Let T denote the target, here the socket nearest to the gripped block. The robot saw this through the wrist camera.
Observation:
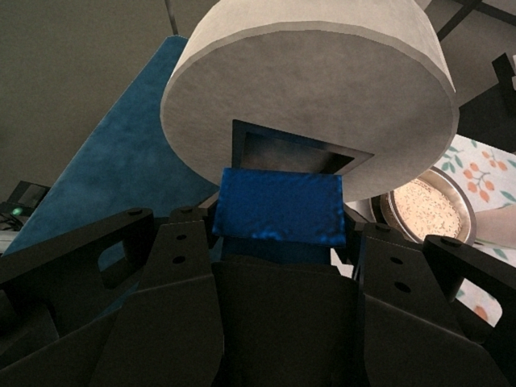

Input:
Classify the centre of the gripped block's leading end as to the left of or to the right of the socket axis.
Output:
Left
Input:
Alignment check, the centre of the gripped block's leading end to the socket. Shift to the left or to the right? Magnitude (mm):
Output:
Right, 2.8 mm
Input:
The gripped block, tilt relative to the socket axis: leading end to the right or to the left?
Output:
Left
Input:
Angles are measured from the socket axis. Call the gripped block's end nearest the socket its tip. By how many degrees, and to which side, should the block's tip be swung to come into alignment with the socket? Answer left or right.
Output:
3 degrees, right
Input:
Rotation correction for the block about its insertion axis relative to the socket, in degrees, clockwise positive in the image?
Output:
+12
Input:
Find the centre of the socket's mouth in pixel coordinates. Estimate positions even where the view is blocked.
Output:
(284, 170)
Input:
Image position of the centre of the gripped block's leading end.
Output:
(277, 191)
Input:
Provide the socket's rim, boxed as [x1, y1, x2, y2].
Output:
[238, 130, 355, 193]
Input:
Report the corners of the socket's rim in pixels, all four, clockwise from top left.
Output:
(244, 130), (355, 158), (306, 193), (238, 178)
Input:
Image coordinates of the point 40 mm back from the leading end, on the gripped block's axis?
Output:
(273, 249)
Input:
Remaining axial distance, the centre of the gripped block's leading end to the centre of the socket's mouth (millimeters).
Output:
16.1 mm
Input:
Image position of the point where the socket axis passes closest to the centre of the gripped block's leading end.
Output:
(281, 190)
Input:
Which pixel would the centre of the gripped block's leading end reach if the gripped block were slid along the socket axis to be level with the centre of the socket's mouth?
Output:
(280, 171)
